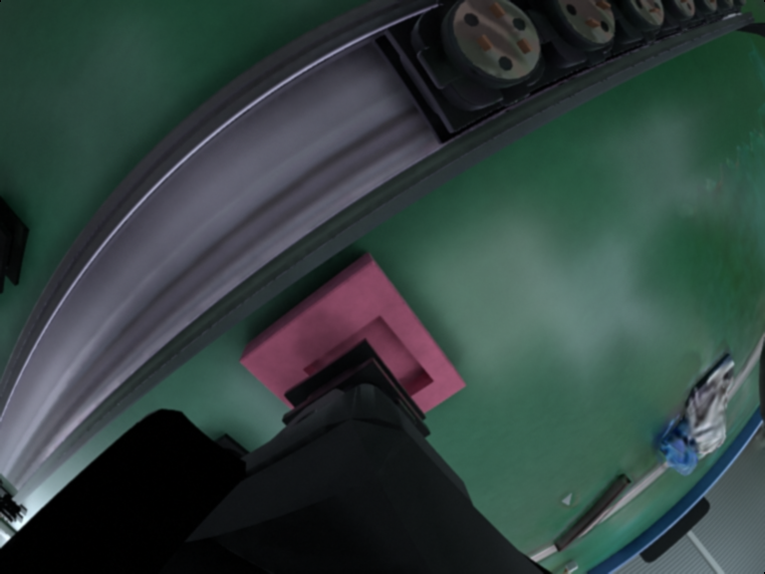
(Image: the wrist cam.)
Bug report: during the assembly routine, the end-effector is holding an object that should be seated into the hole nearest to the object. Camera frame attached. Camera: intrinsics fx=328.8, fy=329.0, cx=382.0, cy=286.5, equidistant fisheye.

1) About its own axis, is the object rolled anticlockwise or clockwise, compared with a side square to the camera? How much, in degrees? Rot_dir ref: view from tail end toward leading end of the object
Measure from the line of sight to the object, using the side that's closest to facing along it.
Anticlockwise, 34°
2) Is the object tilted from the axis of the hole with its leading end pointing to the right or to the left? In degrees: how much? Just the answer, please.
Right, 2°
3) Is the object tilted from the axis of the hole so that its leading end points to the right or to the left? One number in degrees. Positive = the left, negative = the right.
-2
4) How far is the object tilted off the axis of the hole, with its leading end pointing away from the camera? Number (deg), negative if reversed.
11
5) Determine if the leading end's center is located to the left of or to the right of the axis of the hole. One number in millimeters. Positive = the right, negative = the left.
-8.4
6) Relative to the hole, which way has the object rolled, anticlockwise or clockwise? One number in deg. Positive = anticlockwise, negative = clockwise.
-2
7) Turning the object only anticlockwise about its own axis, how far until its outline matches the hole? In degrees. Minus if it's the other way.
2
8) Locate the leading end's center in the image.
(356, 404)
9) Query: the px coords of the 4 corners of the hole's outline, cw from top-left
(302, 369), (379, 314), (434, 381), (363, 426)
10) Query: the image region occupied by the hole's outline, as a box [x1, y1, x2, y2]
[302, 314, 434, 426]
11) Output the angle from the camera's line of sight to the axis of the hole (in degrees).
36°
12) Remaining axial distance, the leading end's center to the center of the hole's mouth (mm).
17.4 mm
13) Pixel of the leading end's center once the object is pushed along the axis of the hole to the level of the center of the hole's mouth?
(353, 380)
